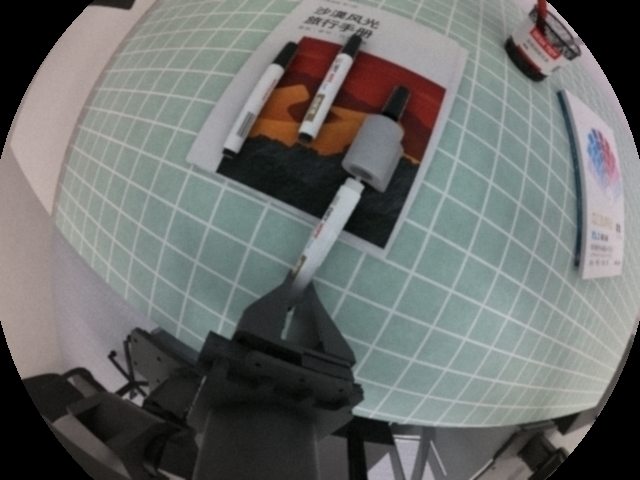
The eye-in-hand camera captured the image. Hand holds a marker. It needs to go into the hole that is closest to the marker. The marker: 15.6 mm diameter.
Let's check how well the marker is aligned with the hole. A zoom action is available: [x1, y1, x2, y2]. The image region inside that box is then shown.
[280, 140, 400, 260]
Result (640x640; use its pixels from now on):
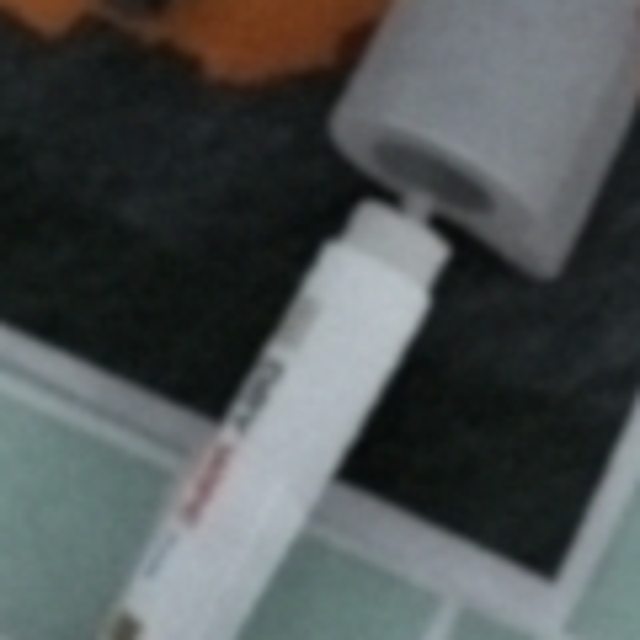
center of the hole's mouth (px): (432, 178)
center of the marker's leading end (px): (425, 191)
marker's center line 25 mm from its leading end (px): (336, 346)
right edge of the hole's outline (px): (495, 210)
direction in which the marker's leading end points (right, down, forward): [0.50, -0.86, -0.09]
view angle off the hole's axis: 74°
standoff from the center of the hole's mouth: 2.0 mm
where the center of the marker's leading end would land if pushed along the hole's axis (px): (432, 179)
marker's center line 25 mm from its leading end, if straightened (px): (345, 350)
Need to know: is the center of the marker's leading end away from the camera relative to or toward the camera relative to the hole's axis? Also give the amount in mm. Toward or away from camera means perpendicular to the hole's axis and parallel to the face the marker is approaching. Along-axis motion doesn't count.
Unclear from this view: somewhere between 4.0 mm toward and 8.0 mm away. A closer look or another angle would help.
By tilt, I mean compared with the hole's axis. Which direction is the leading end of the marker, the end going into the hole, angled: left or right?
right
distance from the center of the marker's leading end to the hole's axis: 0.5 mm
